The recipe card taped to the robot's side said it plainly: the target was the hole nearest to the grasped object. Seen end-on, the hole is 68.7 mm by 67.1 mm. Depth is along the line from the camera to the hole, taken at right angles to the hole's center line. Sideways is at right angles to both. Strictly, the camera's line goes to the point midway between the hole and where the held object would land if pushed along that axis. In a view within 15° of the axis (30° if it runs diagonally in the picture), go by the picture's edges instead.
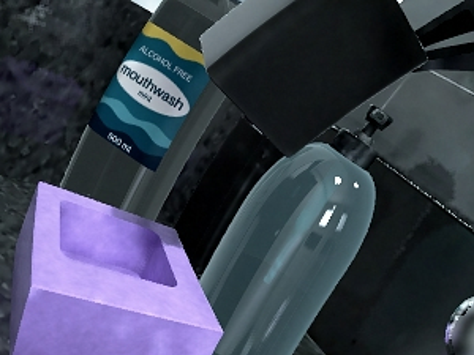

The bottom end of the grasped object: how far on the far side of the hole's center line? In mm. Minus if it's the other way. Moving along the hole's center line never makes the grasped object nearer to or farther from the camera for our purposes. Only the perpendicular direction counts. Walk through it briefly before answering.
Lower end at (242, 95), hole at (115, 241)
Gap along the axis ≈ 97.3 mm
Pushed straight in, it lands at (150, 253)
Its miss has a component of 5.2 px away from the camera
Scale that way ≈ 0.71 px/mm
Offset = 5.2 / 0.71 = 7.3 mm
So: +7.3
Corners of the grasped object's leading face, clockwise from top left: (198, 33), (268, 110), (292, 164), (205, 75)
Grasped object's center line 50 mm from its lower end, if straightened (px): (302, 16)
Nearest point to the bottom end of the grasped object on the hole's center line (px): (208, 75)
